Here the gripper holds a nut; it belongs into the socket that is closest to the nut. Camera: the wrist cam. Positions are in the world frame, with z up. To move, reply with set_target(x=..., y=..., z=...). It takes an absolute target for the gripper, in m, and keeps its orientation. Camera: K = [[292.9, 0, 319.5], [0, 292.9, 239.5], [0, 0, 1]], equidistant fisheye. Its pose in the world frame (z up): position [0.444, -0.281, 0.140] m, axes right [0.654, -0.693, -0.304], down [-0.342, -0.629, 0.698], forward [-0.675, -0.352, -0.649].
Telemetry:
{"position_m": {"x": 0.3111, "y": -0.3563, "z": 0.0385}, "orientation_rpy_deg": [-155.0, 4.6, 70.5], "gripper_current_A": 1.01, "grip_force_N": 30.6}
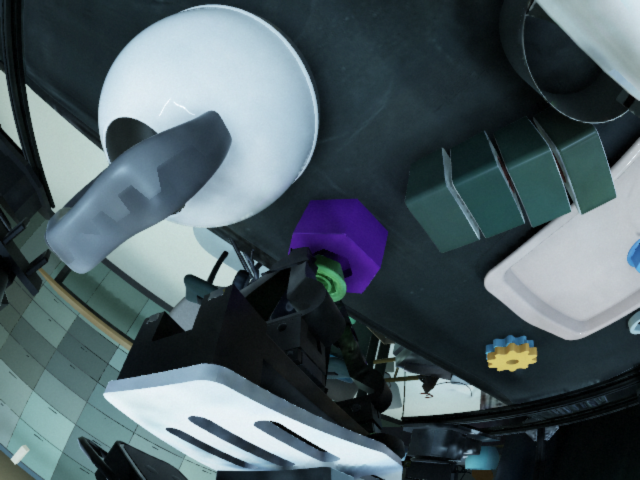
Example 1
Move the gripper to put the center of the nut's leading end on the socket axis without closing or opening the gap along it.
set_target(x=0.3146, y=-0.3570, z=0.0385)

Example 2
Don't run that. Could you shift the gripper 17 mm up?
set_target(x=0.3111, y=-0.3563, z=0.0555)
